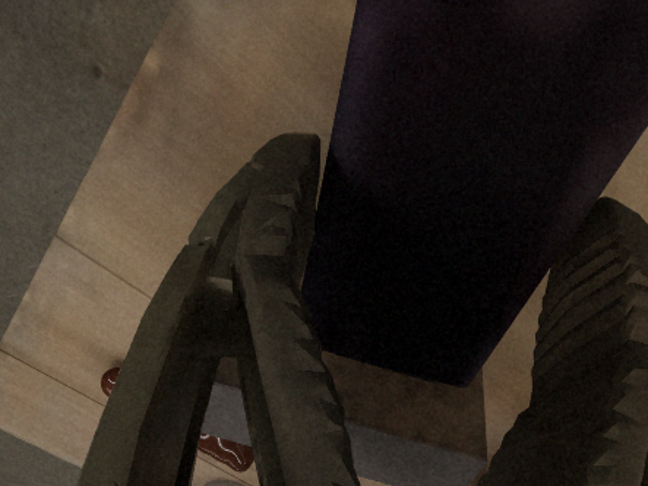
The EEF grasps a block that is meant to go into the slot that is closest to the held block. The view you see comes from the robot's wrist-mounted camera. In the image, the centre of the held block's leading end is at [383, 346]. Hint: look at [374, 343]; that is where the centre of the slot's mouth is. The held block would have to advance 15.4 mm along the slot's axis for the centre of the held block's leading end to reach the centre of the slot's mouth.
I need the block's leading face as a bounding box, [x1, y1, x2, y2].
[292, 304, 465, 392]
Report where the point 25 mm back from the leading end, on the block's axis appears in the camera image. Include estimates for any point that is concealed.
[403, 298]
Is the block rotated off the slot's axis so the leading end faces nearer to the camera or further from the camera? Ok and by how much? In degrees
1° further
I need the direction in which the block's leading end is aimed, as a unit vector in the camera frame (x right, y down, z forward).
[-0.24, 0.71, 0.66]
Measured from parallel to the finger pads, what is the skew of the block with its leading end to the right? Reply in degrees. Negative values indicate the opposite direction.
-1
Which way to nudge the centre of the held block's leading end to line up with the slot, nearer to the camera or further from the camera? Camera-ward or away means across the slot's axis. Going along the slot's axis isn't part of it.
further
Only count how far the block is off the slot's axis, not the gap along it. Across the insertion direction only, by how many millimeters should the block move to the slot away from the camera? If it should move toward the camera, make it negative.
+14.3 mm
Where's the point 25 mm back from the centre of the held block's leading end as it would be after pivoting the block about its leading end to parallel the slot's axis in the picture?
[404, 297]
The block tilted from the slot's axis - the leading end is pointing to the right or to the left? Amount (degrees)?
0°
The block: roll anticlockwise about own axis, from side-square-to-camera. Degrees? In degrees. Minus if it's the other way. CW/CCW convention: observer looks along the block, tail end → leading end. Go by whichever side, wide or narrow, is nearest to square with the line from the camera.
11
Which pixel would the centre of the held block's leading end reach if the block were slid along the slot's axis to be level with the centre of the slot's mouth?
[372, 372]
